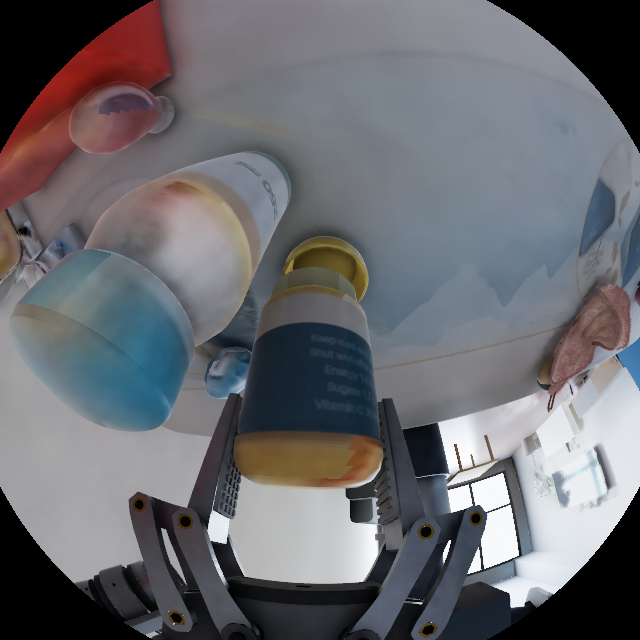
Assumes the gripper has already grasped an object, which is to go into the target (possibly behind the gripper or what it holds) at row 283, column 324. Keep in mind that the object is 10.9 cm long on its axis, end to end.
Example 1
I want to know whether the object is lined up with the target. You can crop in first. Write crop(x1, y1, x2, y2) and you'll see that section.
crop(70, 200, 460, 590)
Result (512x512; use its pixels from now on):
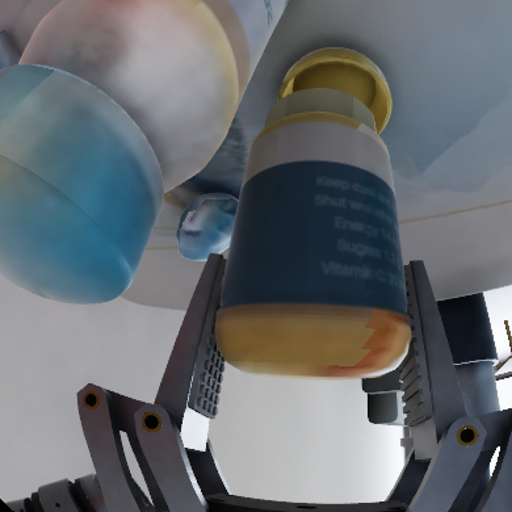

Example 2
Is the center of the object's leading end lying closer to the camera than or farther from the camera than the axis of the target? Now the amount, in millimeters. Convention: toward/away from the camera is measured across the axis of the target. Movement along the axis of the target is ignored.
0 mm

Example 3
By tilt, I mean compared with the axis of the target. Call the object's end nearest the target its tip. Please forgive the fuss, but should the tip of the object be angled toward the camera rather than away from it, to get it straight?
No

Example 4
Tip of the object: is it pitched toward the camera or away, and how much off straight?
Toward, 8°
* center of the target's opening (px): (334, 109)
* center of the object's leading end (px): (320, 131)
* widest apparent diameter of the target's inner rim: 105 px
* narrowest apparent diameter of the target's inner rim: 88 px
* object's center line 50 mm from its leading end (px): (316, 222)
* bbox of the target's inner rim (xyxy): [282, 62, 386, 149]
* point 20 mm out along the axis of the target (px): (334, 132)
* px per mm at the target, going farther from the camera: 1.6
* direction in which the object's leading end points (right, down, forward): [0.02, -0.75, 0.66]
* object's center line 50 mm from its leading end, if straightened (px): (315, 212)
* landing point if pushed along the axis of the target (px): (321, 110)
